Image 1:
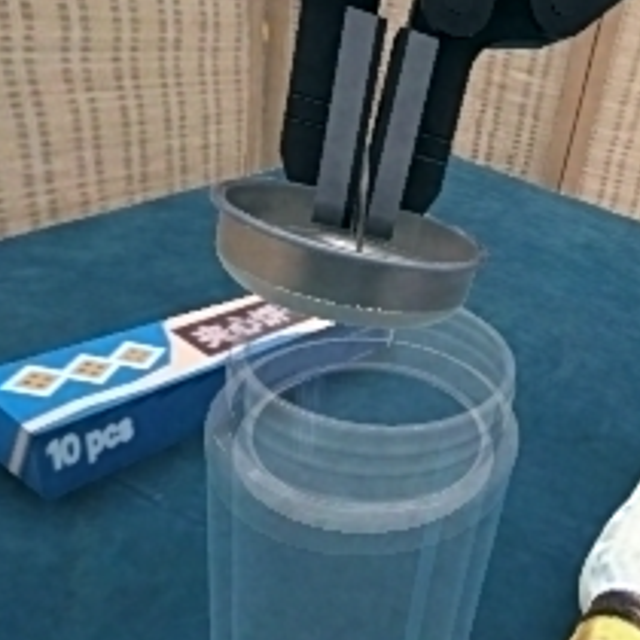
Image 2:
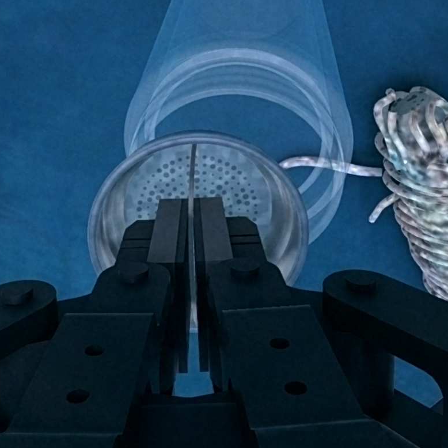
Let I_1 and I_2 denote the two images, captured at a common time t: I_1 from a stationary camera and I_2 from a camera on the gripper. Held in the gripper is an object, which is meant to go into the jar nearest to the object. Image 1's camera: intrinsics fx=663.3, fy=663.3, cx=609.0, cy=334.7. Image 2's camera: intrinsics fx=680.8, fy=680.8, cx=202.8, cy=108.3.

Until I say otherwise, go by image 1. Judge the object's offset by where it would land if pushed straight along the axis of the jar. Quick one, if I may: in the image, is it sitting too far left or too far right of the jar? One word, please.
left

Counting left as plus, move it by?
-8.7 mm

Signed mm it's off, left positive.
8.7 mm

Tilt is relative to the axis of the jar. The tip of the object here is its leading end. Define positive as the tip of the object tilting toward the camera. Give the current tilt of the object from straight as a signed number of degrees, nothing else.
10

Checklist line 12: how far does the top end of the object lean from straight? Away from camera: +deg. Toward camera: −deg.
10°

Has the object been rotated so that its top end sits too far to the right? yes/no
yes

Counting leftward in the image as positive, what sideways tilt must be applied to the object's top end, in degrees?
6°

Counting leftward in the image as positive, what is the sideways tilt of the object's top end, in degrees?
-6°
